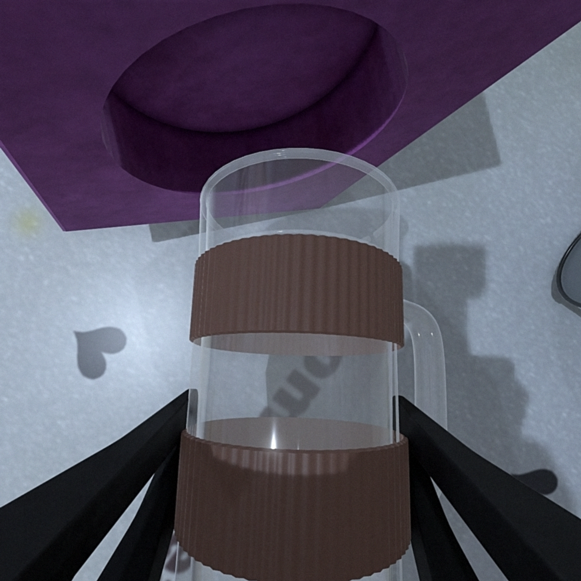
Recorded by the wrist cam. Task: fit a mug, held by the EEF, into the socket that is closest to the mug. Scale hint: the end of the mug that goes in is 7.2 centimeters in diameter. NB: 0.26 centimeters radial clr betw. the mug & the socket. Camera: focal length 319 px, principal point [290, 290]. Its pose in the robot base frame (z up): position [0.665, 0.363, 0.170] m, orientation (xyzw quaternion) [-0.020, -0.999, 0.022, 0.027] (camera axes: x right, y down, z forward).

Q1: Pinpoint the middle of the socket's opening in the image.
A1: [261, 138]
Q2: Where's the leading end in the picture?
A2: [299, 213]
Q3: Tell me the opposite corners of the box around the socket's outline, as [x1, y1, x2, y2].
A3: [100, 3, 407, 194]
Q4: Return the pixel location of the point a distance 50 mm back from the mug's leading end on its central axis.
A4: [295, 347]
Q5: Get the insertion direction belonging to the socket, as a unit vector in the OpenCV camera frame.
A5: [-0.23, -0.97, 0.03]
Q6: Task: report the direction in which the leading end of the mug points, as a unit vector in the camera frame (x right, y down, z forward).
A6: [0.03, -0.96, 0.27]
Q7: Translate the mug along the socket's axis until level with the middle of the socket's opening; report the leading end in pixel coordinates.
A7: [290, 178]
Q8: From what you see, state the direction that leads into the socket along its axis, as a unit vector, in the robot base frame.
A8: [0.19, -0.98, 0.00]
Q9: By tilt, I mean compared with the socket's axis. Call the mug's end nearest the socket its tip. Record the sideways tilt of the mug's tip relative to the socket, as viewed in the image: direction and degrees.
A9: Right, 13°
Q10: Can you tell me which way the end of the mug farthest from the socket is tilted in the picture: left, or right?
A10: Left
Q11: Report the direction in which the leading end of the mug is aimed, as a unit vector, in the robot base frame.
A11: [-0.08, -0.97, -0.23]
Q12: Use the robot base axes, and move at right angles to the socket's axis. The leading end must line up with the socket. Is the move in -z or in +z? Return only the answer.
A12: +z
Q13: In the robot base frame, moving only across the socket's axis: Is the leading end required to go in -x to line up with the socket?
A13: no
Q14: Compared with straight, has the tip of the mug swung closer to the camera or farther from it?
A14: farther
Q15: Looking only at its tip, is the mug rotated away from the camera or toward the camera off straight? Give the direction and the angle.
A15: Away from the camera, 15°
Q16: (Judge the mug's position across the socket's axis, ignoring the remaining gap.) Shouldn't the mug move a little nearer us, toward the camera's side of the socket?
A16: Yes
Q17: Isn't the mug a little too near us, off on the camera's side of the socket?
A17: No
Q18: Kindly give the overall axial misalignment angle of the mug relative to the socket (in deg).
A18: 20 degrees
